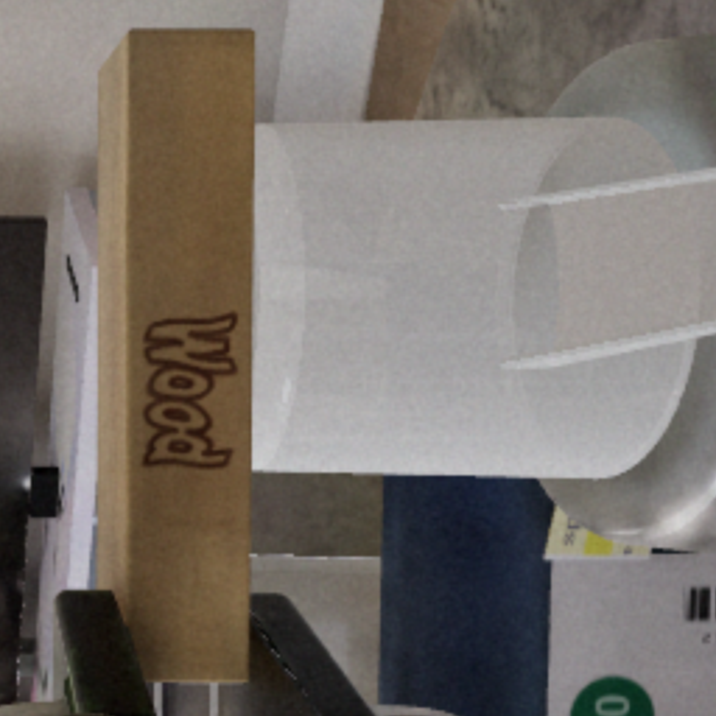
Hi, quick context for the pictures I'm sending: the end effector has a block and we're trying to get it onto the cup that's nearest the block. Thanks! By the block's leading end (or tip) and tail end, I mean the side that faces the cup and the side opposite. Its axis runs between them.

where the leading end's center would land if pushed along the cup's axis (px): (239, 357)
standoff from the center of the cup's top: 1.4 mm
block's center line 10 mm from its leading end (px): (146, 357)
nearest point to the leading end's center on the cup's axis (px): (210, 298)
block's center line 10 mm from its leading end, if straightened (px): (146, 357)
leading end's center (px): (228, 357)

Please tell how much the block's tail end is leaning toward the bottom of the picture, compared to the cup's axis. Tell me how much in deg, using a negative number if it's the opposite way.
0

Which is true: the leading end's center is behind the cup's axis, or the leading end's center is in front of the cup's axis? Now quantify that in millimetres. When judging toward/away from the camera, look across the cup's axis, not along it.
9.5 mm in front
